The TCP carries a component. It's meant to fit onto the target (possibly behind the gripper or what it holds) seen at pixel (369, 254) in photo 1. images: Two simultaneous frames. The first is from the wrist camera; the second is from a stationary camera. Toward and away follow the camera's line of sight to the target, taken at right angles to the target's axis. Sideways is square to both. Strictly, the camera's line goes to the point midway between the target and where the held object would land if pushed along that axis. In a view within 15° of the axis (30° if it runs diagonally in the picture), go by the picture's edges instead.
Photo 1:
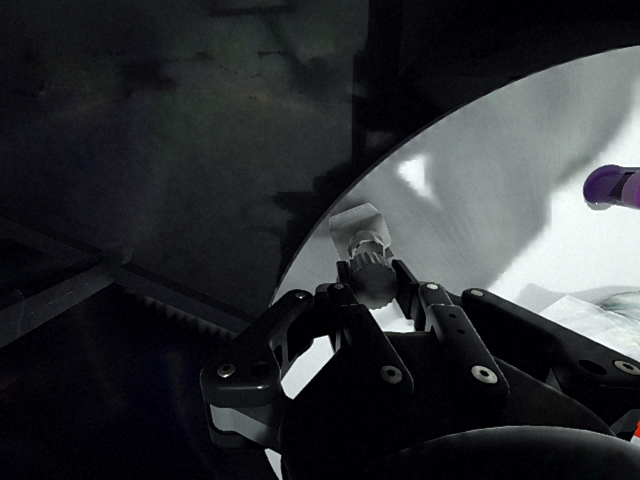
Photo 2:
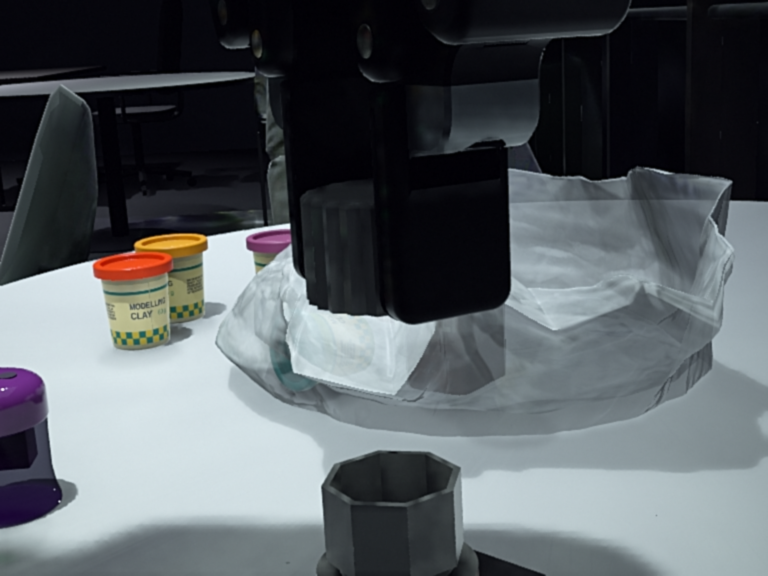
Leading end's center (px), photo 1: (367, 274)
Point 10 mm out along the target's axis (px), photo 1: (371, 259)
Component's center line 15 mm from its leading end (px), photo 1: (371, 284)
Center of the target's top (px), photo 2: (392, 476)
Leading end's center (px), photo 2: (399, 292)
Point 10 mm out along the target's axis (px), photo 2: (389, 427)
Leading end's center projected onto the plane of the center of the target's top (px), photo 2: (409, 492)
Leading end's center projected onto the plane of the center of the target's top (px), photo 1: (359, 253)
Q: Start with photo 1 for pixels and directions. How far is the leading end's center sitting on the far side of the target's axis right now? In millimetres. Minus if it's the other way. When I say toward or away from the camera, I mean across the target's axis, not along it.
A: -4
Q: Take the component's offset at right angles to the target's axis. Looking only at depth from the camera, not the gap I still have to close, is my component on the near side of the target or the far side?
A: It's on the near side.
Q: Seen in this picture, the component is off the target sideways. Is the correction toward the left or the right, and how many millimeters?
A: Toward the right, 7 mm
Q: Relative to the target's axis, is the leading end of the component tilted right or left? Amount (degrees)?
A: Left, 1 degree
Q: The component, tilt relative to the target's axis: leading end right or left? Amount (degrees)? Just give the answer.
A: Left, 1 degree
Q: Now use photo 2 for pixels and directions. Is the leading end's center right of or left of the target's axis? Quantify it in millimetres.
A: Right, 3 mm
